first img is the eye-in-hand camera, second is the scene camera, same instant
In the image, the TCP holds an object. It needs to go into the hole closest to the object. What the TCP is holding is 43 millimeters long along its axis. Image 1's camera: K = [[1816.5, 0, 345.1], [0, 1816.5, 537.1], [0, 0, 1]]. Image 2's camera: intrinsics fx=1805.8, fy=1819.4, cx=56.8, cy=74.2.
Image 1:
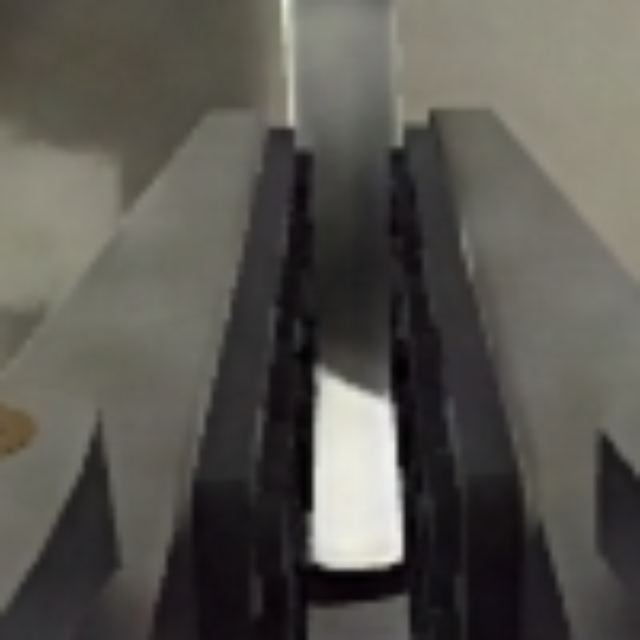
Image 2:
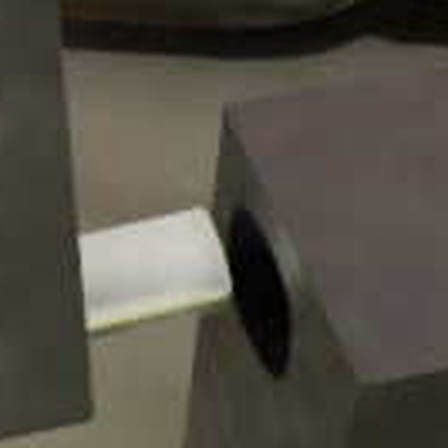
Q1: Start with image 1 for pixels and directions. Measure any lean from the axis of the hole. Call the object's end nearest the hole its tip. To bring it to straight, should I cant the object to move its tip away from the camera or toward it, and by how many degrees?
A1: Tip away from the camera, 9°
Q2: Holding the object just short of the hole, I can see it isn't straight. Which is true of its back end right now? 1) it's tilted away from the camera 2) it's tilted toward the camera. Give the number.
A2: 1
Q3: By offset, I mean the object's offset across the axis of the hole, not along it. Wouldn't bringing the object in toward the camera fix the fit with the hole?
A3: No
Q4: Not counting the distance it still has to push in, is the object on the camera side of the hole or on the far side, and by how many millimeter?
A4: On the camera side, 4.2 mm.
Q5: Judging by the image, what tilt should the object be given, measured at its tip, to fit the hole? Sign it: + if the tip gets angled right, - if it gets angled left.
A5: 3°
